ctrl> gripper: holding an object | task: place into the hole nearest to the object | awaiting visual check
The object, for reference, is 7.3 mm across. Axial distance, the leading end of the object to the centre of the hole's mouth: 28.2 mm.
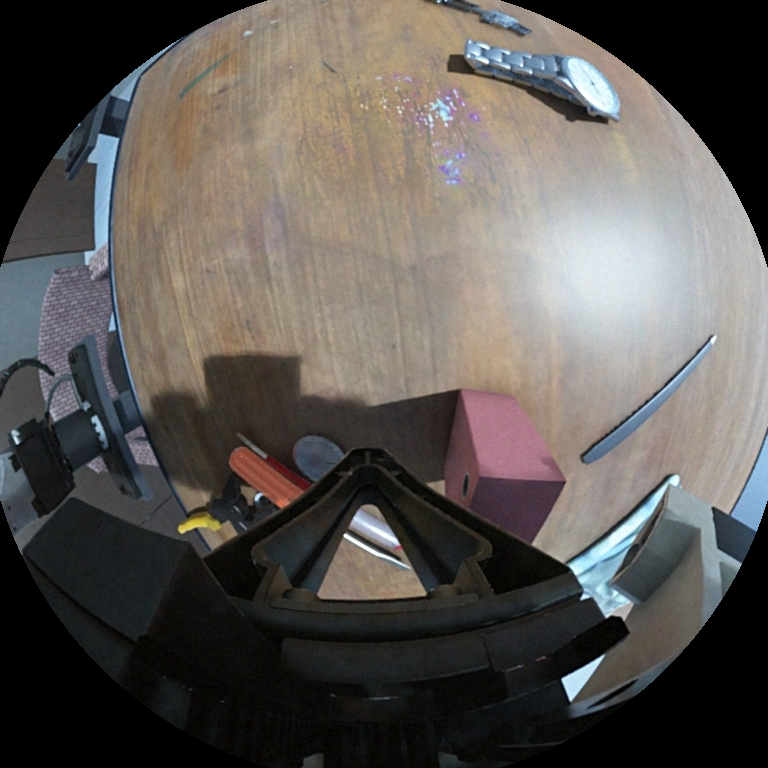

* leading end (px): [387, 468]
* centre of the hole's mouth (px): [465, 485]
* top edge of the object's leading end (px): [388, 458]
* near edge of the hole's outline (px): [468, 486]
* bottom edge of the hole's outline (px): [463, 497]
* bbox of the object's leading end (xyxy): [386, 458, 389, 478]
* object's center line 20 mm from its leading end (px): [333, 463]
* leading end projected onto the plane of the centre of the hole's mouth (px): [466, 478]
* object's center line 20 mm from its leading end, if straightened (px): [334, 458]
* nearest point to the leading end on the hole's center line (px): [386, 475]
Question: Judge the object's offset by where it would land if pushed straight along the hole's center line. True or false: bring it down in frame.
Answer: True
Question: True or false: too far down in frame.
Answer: False
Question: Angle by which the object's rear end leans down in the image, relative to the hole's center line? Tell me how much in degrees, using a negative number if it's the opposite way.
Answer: 5
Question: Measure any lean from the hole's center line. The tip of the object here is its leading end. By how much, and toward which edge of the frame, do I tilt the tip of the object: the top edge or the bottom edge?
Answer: 5° toward the bottom edge
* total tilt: 5°
